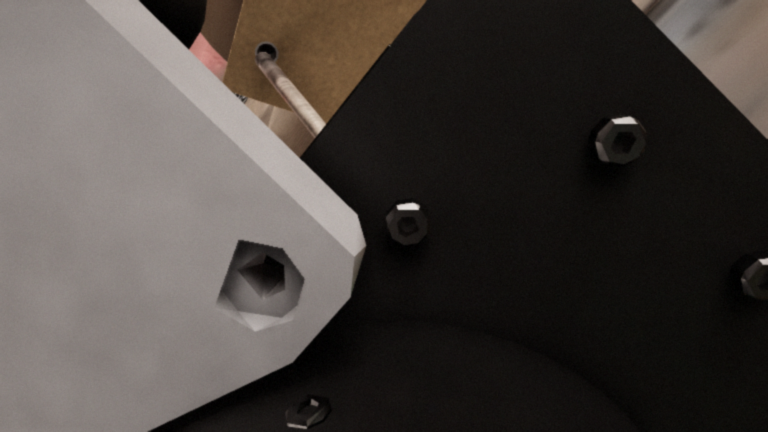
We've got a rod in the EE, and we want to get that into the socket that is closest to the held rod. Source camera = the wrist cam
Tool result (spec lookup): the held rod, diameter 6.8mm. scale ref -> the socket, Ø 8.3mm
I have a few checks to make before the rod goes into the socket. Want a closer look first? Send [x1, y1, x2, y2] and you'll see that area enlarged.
[220, 30, 320, 130]
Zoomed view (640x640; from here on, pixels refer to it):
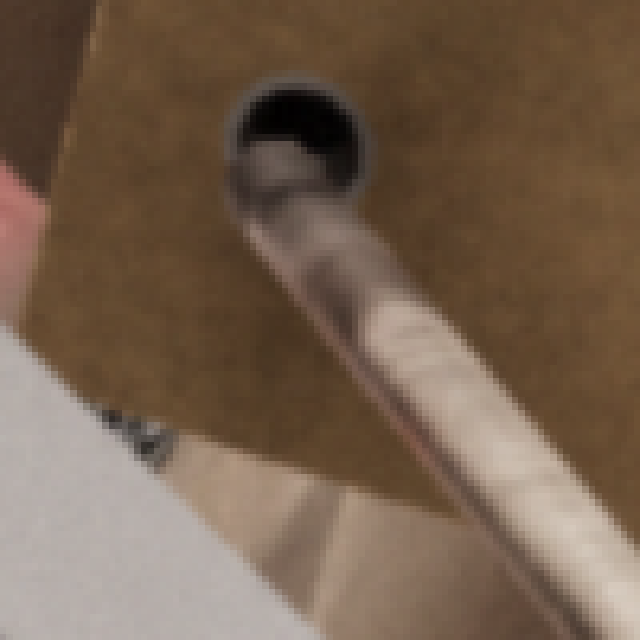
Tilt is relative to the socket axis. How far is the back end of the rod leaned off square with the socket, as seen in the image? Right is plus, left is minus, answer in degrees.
25°
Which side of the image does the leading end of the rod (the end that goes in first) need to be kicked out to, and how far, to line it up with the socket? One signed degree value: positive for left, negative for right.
-25°
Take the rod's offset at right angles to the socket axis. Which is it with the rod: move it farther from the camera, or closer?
Move it closer to the camera, 2 mm.
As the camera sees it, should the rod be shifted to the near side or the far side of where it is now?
the near side
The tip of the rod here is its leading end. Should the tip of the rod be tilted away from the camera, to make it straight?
Yes
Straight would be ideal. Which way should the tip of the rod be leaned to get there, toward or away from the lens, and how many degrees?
Away from the lens, 6°
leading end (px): (270,187)
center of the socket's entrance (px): (299,148)
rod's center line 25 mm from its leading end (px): (426,378)
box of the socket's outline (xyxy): [238, 87, 360, 208]
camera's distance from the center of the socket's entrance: 22.3 cm
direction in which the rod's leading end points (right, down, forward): [-0.53, -0.66, 0.53]
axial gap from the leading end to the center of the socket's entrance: 3 mm
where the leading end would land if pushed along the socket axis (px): (272,172)
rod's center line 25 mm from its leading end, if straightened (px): (254,328)
